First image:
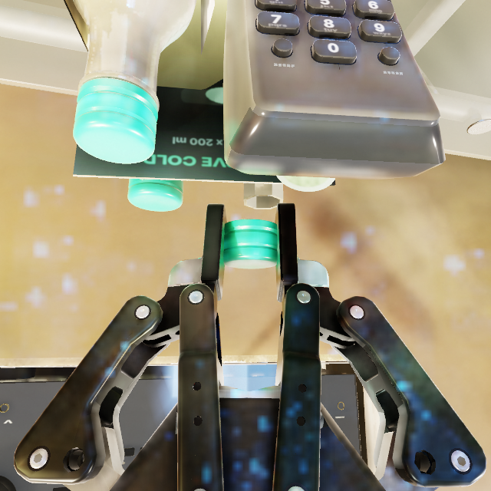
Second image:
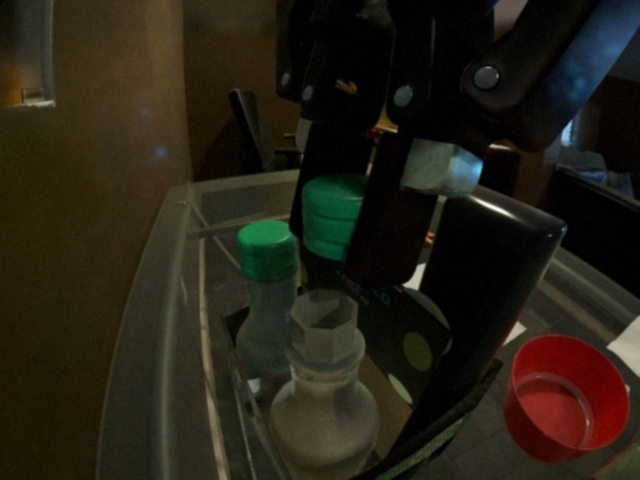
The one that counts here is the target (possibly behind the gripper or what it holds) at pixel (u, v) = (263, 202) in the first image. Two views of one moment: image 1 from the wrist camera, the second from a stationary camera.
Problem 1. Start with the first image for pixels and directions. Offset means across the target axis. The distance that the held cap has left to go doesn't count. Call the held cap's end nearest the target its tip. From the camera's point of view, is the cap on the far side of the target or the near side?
The near side
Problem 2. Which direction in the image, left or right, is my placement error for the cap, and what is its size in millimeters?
Left, 6.0 mm
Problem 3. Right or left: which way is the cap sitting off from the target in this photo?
left
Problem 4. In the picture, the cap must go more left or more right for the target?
More right
